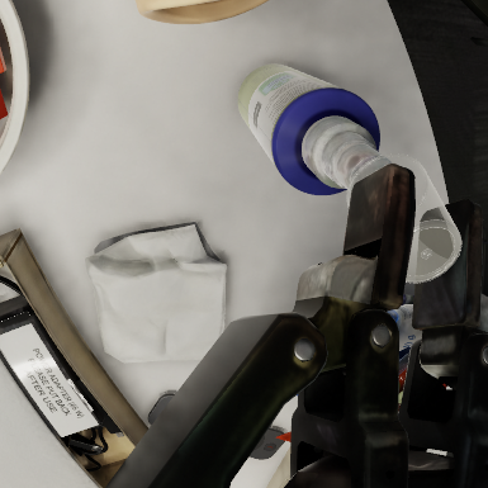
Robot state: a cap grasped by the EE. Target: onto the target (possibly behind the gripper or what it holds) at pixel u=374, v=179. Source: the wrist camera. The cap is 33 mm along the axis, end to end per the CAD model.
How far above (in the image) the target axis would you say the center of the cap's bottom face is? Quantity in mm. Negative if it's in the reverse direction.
1
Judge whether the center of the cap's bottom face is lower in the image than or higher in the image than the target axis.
higher
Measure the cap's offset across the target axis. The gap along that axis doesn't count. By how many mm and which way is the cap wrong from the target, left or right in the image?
2 mm left
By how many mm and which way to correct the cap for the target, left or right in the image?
2 mm right
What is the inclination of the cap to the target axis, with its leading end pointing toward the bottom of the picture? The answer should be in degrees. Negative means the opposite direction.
-10
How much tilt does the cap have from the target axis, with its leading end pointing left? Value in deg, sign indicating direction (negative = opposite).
-6
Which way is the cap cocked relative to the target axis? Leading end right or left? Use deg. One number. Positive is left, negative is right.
-6
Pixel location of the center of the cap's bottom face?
[388, 191]
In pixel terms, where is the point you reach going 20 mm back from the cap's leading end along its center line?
[410, 226]
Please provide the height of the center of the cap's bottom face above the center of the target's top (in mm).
15
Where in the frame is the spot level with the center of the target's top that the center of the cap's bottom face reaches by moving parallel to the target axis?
[369, 176]
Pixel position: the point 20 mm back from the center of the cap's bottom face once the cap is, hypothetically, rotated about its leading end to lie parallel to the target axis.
[417, 214]
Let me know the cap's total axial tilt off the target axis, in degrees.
12
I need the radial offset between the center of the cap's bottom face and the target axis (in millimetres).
2
